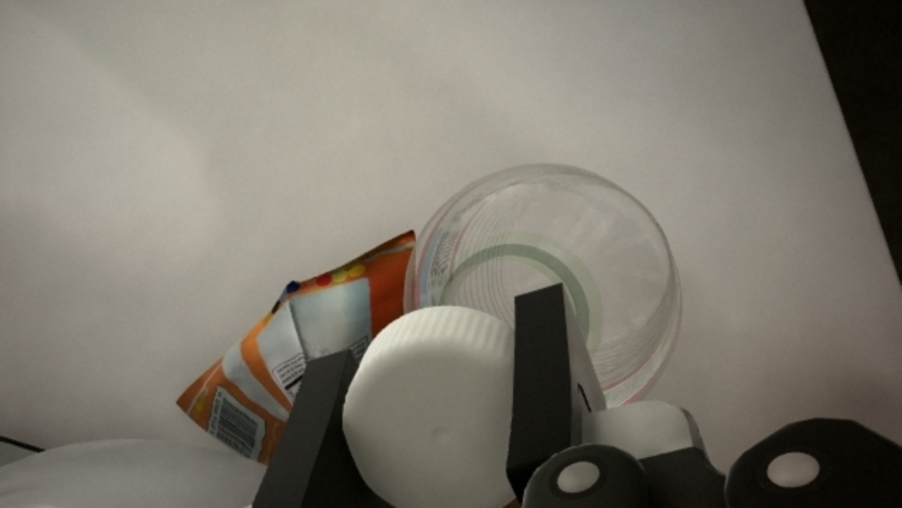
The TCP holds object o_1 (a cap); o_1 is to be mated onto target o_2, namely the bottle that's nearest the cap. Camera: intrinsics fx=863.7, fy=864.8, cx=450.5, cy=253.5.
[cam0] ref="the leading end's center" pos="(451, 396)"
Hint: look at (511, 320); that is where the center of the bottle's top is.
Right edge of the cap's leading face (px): (549, 397)
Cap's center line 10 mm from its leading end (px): (442, 430)
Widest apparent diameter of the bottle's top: 155 px
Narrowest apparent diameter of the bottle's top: 148 px
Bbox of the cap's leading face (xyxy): [357, 306, 548, 481]
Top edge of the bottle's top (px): (511, 243)
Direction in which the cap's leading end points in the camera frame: [0.13, -0.29, 0.95]
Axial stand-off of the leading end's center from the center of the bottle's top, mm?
Can't tell exactly when looking along the axis: probably 26 to 43 mm. A look from the side would settle it.
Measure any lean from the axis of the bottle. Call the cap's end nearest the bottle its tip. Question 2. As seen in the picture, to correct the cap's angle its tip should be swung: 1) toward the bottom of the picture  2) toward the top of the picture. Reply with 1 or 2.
1
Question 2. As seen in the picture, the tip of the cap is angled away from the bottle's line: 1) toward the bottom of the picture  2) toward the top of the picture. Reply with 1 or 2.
2
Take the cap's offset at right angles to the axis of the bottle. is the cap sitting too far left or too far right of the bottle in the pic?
too far left
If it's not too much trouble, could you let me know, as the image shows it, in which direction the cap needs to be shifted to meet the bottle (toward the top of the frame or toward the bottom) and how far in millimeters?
Toward the top of the frame, 7 mm
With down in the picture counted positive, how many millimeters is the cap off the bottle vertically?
7 mm
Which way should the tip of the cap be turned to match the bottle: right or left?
Right
